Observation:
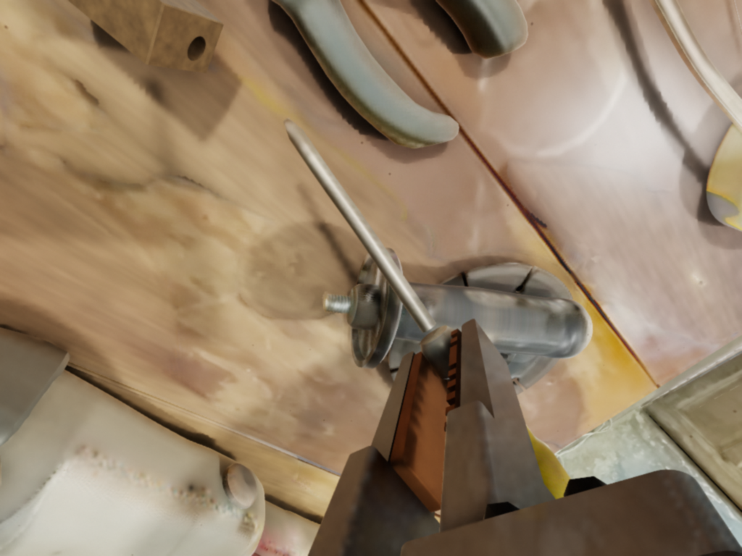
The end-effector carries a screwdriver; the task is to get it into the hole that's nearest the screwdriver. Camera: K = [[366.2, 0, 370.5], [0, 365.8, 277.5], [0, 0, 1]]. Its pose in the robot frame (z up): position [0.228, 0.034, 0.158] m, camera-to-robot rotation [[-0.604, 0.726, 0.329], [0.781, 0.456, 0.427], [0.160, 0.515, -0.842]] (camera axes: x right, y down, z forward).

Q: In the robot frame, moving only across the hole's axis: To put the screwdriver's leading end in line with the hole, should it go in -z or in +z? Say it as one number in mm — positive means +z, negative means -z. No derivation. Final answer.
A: -1.8
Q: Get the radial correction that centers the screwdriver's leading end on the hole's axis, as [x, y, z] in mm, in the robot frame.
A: [0.8, 0.8, -1.8]
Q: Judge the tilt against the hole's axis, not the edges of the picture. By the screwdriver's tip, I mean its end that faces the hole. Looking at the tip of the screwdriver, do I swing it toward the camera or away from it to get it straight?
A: Toward
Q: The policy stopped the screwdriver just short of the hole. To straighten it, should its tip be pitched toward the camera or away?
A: Its tip should be pitched toward the camera.
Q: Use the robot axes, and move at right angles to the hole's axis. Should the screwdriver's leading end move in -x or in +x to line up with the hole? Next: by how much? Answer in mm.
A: 0.8 mm +x
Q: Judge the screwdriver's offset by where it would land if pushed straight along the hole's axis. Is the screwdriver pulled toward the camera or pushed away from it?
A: pulled
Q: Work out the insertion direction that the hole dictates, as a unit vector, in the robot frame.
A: [0.00, -0.90, -0.43]
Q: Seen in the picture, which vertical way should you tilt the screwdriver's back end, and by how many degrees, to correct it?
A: Up, 16.1°
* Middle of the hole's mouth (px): (196, 48)
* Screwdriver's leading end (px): (285, 119)
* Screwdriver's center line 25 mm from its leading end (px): (336, 194)
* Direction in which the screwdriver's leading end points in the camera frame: [-0.56, -0.83, 0.00]
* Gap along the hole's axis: 32.9 mm
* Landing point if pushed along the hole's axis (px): (193, 43)
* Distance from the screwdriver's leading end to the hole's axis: 2.1 mm
